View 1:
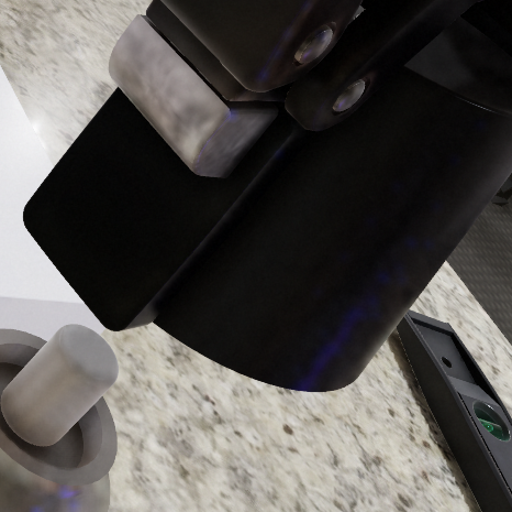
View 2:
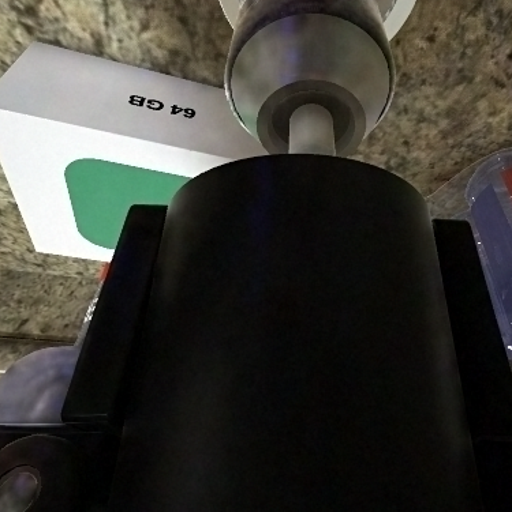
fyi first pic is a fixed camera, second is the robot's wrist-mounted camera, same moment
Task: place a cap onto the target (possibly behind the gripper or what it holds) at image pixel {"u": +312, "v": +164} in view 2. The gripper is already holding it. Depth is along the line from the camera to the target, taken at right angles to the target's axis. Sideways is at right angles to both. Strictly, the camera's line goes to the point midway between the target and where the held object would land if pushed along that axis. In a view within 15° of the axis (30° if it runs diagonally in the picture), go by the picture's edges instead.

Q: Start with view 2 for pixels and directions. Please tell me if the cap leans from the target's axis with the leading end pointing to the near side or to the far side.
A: Near side
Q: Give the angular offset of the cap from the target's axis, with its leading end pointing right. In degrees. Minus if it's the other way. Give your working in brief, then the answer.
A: Leading end at (298, 232)
30 mm back along its center line: (297, 393)
If it were straight, that would be at (298, 387)
The difference has a component of 2.0 px left
At about 6.24 px/mm, that's 2.0 / 6.24 = 0.3 mm
Its back end leans asin(0.3 / 30) = 1° that way, so its leading end points right
=> 1
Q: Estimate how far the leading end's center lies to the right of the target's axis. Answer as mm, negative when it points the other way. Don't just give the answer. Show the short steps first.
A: Leading end at (298, 232), target at (312, 164)
Gap along the axis ≈ 24.4 mm
Pushed straight on, it lands at (299, 152)
Its miss has a component of 13.2 px left
Scale that way ≈ 4.05 px/mm
Offset = 13.2 / 4.05 = 3.3 mm
=> -3.3
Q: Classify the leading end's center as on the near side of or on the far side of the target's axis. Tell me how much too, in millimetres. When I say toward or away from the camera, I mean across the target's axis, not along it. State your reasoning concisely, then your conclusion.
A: View 2: leading end at (298, 232), target at (312, 164)
View 1: leading end at (213, 267), target at (91, 350)
Let g be the gap along the axis, d the offset away from view 2's camera, and s the offset to the right in view 2
s ≈ -3.3 mm
In view 2 it looks 13.7 mm out along the axis: 0.68 g + 0.73 d + 0.02 s = 13.7
In view 1 it looks 4.6 mm across the axis (right is positive): -0.97 d - 0.25 s = 4.6
Solving: g = 24.4 mm, d = -3.9 mm
=> Near side, 3.9 mm
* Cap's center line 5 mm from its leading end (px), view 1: (230, 241)
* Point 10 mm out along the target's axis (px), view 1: (128, 311)
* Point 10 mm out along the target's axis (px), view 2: (313, 193)
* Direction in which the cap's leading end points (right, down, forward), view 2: [0.00, -0.87, 0.49]
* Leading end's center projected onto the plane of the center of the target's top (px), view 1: (117, 366)
